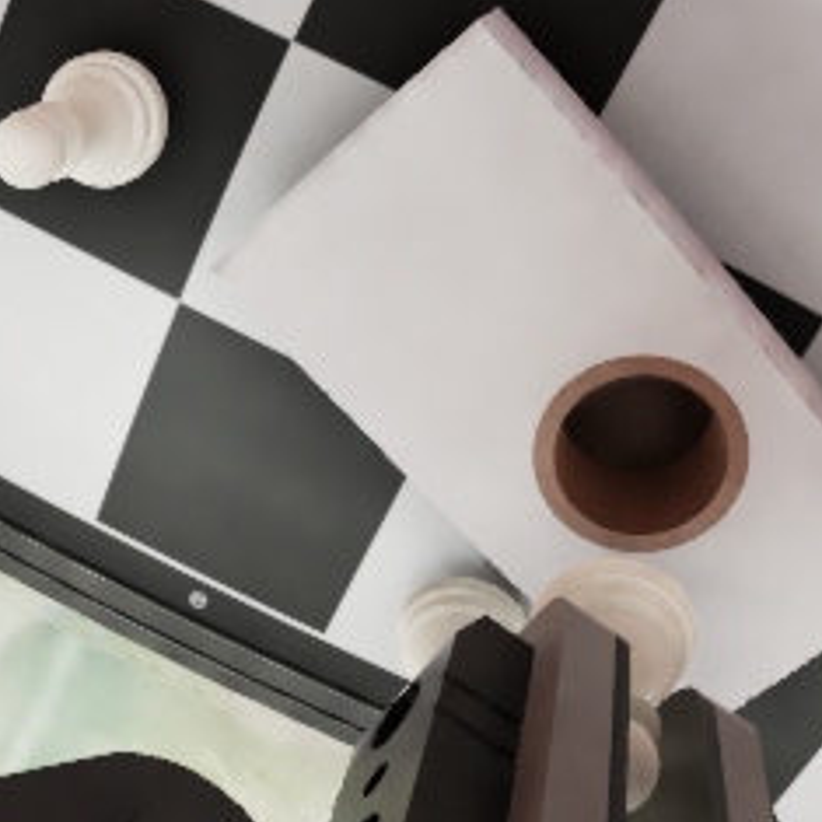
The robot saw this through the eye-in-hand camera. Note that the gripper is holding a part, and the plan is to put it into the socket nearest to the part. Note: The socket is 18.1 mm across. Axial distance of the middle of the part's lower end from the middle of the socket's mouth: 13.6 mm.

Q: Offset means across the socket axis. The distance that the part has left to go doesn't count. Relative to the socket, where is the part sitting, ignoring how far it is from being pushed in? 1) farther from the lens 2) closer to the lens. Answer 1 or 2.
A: 1

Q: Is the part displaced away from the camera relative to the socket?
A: Yes

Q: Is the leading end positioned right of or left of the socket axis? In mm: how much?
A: 4 mm left

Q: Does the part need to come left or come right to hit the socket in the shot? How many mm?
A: Right, 4 mm
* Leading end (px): [612, 626]
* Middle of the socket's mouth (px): [641, 457]
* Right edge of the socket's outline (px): [729, 452]
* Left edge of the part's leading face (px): [529, 628]
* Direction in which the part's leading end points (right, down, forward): [0.08, -0.35, 0.93]
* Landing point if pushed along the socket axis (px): [610, 557]
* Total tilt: 1°
